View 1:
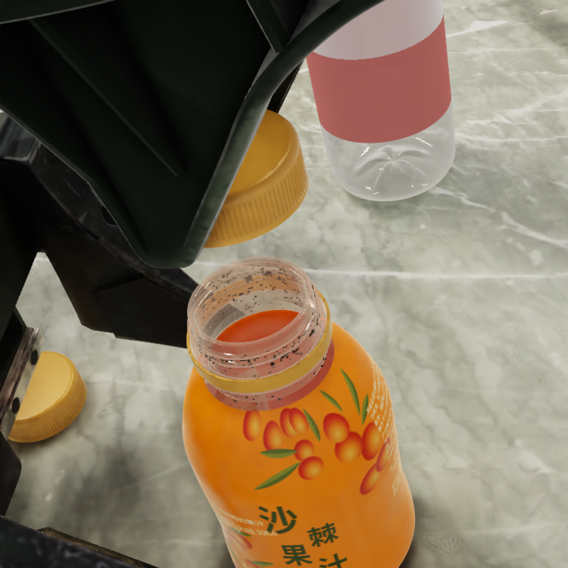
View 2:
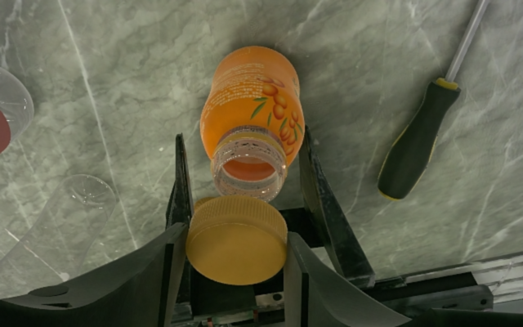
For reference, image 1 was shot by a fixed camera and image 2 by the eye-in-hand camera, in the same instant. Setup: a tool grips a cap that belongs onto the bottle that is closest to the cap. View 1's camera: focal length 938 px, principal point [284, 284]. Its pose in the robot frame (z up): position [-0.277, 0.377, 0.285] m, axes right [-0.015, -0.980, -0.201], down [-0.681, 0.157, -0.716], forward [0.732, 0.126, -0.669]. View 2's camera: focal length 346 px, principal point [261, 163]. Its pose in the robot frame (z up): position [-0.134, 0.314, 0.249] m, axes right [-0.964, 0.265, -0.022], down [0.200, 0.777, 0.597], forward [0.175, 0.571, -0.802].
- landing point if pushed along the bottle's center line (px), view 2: [243, 178]

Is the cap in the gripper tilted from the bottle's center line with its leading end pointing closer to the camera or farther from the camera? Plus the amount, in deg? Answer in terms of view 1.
0 deg

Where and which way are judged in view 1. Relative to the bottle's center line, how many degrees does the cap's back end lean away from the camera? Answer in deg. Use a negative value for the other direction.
0
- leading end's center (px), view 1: [227, 193]
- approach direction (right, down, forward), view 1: [0.20, 0.72, 0.67]
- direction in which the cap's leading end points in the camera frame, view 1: [0.19, 0.72, 0.66]
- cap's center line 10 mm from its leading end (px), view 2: [236, 250]
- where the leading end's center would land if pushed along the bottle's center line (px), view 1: [258, 293]
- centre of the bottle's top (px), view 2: [248, 182]
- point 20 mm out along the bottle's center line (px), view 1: [231, 243]
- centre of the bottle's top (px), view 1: [248, 299]
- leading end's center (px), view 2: [238, 231]

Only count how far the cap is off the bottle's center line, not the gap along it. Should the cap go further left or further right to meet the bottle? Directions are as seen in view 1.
left

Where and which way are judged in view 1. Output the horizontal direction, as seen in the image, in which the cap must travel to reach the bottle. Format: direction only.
left
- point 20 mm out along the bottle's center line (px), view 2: [245, 210]

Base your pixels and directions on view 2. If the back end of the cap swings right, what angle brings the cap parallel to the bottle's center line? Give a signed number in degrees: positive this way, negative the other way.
1

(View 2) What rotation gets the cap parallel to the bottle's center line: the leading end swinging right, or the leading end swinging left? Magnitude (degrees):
left, 1 deg
